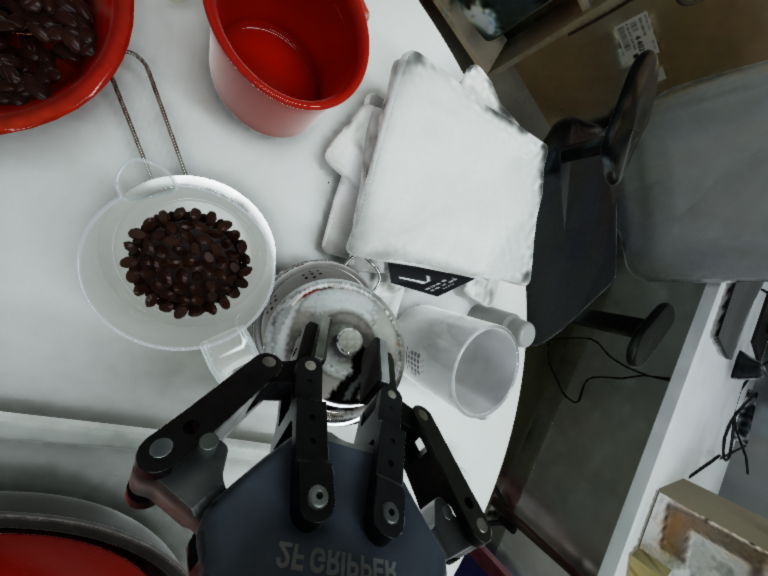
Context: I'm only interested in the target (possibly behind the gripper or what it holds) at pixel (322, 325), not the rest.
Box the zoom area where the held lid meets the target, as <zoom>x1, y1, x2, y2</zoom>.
<zoom>230, 240, 470, 480</zoom>
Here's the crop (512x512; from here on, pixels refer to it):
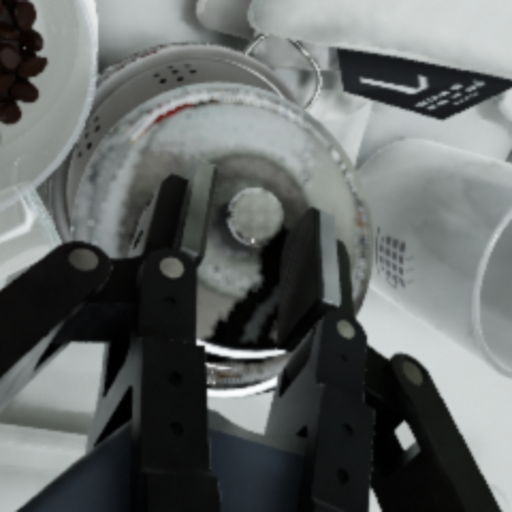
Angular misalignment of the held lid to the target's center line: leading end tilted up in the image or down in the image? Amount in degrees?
28° down
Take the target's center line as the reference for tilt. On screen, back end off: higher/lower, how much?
Higher, 28°
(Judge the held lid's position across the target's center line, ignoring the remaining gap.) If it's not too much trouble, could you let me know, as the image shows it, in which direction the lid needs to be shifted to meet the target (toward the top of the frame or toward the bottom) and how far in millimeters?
Toward the top of the frame, 4.5 mm
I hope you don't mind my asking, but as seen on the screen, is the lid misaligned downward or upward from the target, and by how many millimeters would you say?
Downward, 4.5 mm
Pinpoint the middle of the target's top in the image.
[197, 182]
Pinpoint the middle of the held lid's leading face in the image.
[237, 227]
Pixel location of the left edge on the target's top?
[49, 203]
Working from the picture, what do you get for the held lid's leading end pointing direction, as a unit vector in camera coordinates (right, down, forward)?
[-0.44, 0.35, 0.82]
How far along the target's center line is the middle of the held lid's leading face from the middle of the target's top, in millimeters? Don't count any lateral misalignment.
40.7 mm
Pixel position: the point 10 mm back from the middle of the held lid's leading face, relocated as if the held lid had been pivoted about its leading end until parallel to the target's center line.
[250, 237]
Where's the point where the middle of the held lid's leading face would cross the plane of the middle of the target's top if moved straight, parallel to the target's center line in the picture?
[194, 195]
